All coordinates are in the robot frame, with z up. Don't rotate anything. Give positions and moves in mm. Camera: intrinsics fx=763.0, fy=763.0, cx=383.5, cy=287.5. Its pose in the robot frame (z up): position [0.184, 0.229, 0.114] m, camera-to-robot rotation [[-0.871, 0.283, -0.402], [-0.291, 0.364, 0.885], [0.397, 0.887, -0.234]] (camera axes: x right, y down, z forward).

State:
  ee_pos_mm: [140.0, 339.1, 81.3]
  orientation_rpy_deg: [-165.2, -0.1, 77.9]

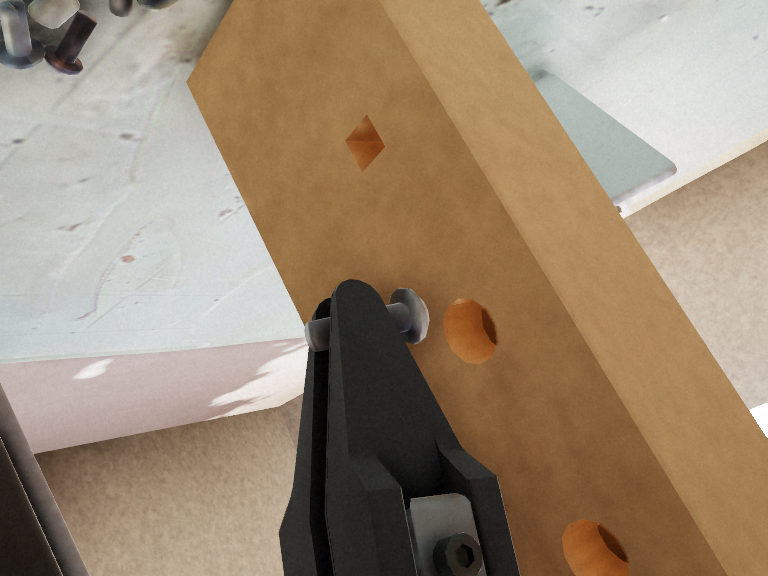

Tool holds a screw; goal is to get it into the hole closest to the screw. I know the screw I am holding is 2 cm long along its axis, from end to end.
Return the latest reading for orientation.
[-165.2, -0.1, 77.9]
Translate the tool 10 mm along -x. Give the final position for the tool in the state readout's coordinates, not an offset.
[130.0, 339.1, 81.3]
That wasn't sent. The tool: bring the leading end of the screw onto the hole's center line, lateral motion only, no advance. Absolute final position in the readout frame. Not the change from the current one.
[140.6, 340.5, 86.1]
